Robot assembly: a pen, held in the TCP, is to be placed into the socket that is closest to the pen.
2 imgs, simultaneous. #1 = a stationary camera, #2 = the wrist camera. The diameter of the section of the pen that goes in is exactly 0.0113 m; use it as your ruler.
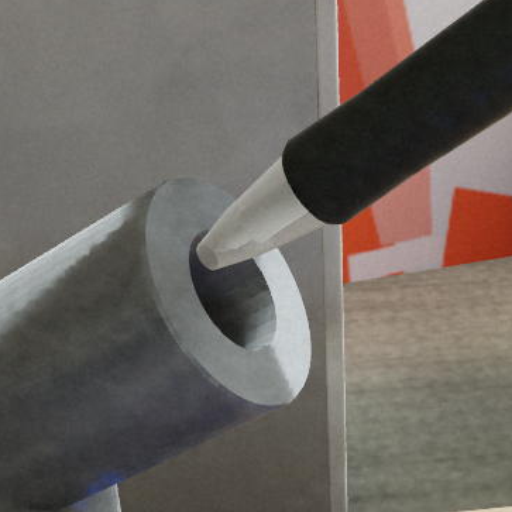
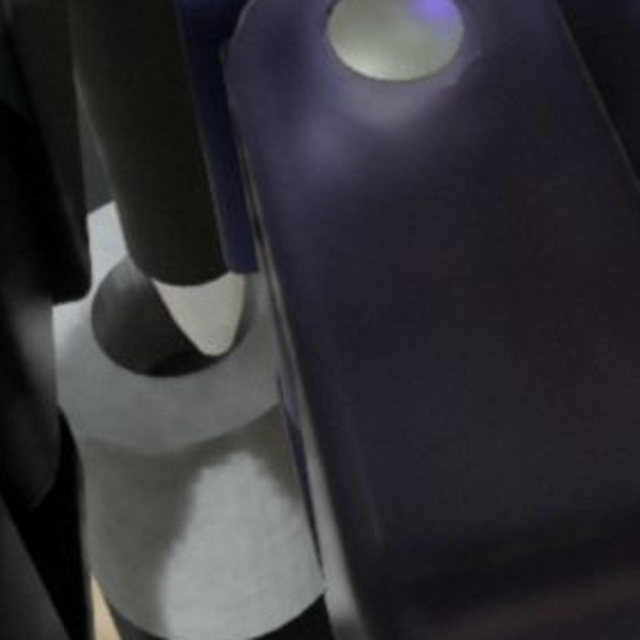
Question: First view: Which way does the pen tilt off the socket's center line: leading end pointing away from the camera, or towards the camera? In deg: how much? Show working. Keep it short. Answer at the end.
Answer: If it were straight, the pen would be seen about 59° from end-on
It's seen about 58° from end-on
Its tail end leans 59 - 58 = 1° towards the camera, so its leading end points away from the camera
Answer: 1° away
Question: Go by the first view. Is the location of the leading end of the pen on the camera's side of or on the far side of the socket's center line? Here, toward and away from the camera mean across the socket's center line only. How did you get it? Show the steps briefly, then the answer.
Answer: The first view: leading end at x=207, y=257, socket at x=234, y=289
The second view: leading end at x=214, y=338, socket at x=174, y=304
Let g be the gap along the axis, d the offset away from the first view's camera, and s the offset downward in the first view
s ≈ -5.1 mm
In the first view it looks -1.0 mm out along the axis: 0.86 g + 0.51 d + 0.01 s = -1.0
In the second view it looks 3.0 mm across the axis (right is positive): -0.94 d + 0.34 s = 3.0
Solving: g = 1.9 mm, d = -5.0 mm
Answer: camera's side
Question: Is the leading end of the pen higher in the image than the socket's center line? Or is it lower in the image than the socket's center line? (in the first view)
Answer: higher
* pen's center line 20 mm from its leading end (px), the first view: x=331, y=171
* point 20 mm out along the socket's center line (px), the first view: x=362, y=221
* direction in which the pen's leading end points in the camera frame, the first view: [-0.77, 0.45, 0.45]
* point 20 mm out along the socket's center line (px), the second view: x=144, y=170
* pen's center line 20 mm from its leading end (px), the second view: x=187, y=215
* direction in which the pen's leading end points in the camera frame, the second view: [0.07, 0.71, 0.70]
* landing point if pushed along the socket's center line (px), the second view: x=217, y=350
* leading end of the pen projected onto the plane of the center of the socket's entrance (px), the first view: x=195, y=263
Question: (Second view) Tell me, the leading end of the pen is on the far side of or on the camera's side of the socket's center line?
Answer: camera's side
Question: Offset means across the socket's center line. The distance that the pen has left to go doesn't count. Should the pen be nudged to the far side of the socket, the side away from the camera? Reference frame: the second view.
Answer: Yes
